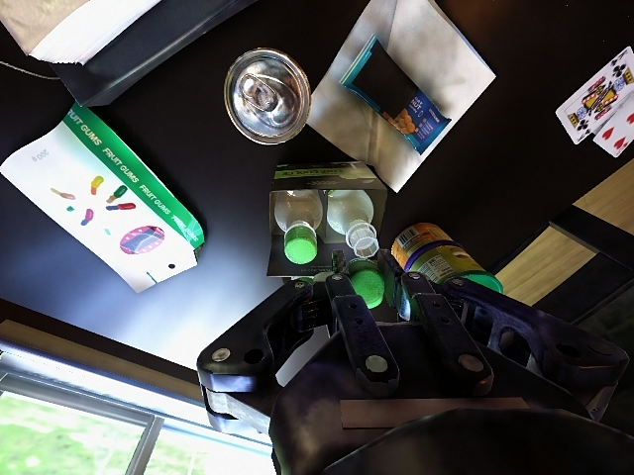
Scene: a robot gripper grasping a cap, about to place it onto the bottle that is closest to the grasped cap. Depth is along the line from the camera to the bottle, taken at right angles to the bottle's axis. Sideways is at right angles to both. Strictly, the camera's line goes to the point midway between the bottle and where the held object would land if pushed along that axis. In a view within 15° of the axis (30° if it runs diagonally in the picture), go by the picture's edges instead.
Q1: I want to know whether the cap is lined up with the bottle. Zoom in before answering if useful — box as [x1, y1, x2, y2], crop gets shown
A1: [320, 220, 420, 320]
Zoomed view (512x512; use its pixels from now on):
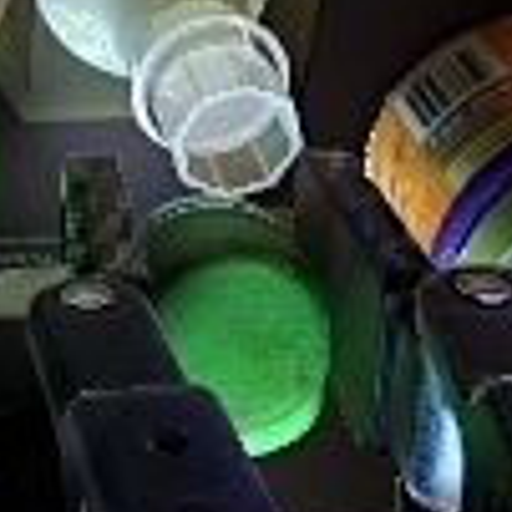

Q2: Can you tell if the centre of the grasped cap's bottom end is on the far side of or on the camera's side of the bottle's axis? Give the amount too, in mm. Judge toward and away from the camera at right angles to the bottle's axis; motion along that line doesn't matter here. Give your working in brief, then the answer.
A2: Leading end at (205, 289), bottle at (237, 143)
Gap along the axis ≈ 36.7 mm
Pushed straight on, it lands at (151, 140)
Its miss has a component of 34.2 px towards the camera
Scale that way ≈ 5.39 px/mm
Offset = 34.2 / 5.39 = 6.3 mm
So: 6.3 mm to the camera's side

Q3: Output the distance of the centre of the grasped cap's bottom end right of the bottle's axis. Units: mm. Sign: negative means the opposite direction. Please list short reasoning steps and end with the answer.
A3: Leading end at (205, 289), bottle at (237, 143)
Gap along the axis ≈ 36.7 mm
Pushed straight on, it lands at (151, 140)
Its miss has a component of 77.9 px left
Scale that way ≈ 6.57 px/mm
Offset = 77.9 / 6.57 = 11.9 mm
So: -11.9

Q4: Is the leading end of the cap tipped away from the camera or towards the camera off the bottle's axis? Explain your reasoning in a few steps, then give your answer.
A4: Leading end at (205, 289)
10 mm back along its center line: (219, 320)
If it were straight, that would be at (224, 340)
The difference has a component of 18.2 px towards the camera
At about 6.23 px/mm, that's 18.2 / 6.23 = 2.9 mm
Its back end leans asin(2.9 / 10) = 17° that way, so its leading end points away from the camera
So: Away
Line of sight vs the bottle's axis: 35°
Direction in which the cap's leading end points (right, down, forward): [-0.01, -0.22, 0.97]
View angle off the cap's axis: 23°
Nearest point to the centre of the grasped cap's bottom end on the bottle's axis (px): (306, 291)
